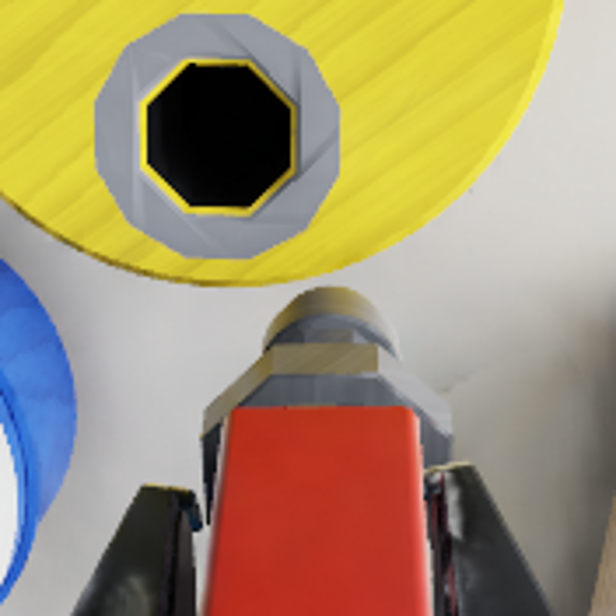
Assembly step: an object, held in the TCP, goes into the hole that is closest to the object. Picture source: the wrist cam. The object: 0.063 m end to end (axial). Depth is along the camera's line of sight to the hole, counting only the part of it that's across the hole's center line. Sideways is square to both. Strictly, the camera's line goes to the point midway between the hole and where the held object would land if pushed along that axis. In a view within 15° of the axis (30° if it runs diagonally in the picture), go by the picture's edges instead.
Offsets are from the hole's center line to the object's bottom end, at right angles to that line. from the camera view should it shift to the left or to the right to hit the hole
to the left
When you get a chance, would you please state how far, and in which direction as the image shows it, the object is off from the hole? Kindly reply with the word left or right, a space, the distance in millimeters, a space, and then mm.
right 16.5 mm
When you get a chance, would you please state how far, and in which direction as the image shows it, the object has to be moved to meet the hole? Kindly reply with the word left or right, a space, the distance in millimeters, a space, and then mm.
left 16.5 mm
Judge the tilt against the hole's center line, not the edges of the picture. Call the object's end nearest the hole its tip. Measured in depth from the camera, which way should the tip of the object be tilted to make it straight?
Away from the camera
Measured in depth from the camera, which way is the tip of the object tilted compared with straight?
Toward the camera
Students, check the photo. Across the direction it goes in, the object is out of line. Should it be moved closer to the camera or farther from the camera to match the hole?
Closer
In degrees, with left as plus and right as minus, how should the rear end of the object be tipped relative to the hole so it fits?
+9°
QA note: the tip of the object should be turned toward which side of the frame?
Right
